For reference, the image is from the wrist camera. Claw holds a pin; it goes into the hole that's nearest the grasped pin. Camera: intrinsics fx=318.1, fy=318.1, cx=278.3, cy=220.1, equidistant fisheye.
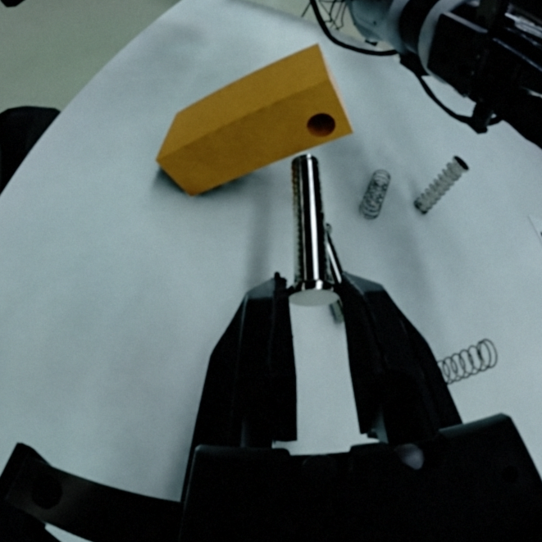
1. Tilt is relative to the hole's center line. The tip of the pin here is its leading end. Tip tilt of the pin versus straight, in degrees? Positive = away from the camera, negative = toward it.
-6.0°

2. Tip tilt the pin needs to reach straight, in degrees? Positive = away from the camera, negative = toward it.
+6.0°

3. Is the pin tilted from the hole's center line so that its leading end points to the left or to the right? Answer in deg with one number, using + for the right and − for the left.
+1.0

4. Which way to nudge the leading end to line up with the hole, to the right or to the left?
right

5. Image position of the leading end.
(305,163)

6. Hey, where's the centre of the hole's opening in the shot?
(321,125)

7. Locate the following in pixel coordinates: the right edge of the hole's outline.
(335,123)

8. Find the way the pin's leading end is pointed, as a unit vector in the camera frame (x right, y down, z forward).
[0.00, -0.83, 0.55]

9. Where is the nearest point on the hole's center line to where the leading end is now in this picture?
(327,161)

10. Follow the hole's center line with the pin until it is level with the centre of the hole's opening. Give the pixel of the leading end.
(301,127)

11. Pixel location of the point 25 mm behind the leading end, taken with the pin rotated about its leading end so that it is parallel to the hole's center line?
(308,208)

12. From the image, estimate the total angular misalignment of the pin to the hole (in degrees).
6.1°
